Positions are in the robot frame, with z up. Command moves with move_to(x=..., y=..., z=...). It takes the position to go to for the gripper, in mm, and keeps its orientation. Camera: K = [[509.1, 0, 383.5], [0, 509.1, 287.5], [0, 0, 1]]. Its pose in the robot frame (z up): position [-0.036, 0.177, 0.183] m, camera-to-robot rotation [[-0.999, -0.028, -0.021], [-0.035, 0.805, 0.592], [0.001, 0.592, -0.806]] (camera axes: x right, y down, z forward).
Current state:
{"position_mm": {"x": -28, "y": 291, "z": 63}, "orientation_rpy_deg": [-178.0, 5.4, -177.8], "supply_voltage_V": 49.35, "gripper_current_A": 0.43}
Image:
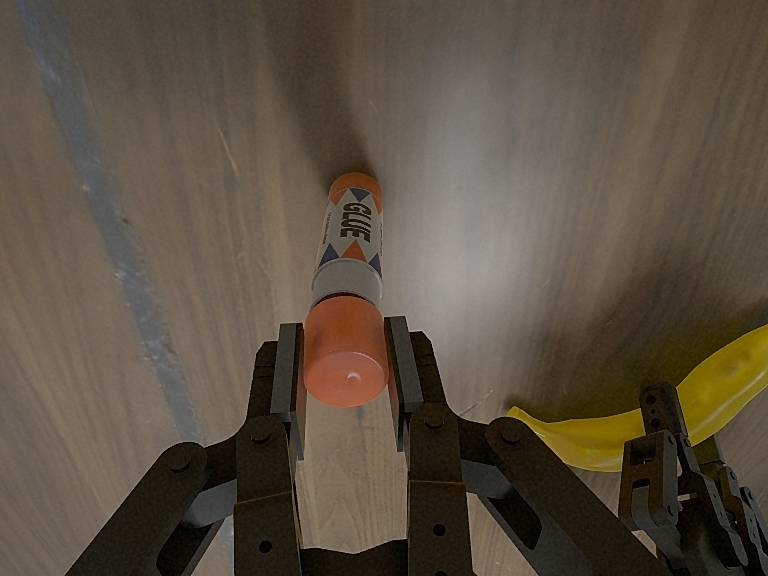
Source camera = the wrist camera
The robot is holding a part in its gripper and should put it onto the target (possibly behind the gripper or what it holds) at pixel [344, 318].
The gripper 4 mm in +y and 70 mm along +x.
move_to(x=42, y=295, z=63)

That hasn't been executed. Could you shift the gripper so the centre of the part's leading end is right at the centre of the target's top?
move_to(x=-28, y=291, z=59)
